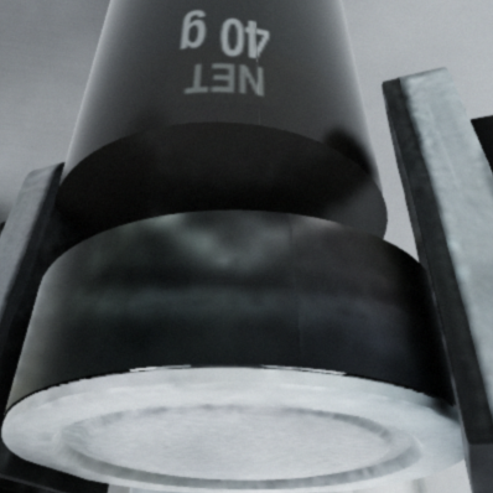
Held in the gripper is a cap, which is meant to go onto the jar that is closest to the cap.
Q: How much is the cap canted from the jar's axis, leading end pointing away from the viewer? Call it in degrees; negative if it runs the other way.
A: 1

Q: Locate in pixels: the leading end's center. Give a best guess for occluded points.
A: x=236, y=323

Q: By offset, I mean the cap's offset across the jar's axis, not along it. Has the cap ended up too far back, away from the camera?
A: No

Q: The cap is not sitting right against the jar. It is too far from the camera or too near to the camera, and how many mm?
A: Too near to the camera, by 2.5 mm.

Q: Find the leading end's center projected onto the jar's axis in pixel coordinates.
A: x=217, y=332

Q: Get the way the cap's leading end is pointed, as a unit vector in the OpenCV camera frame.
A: [0.02, -0.78, 0.63]

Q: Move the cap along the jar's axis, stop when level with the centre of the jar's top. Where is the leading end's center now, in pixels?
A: x=237, y=226

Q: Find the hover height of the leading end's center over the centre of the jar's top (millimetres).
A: 12.2 mm

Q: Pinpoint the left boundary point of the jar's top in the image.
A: x=57, y=234

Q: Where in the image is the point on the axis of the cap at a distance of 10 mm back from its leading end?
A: x=235, y=424

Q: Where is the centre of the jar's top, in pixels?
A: x=220, y=237

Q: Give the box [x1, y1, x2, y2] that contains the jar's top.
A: [52, 122, 387, 307]

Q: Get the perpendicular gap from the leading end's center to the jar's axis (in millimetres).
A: 3.2 mm

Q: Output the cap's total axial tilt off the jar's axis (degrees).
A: 1 degree
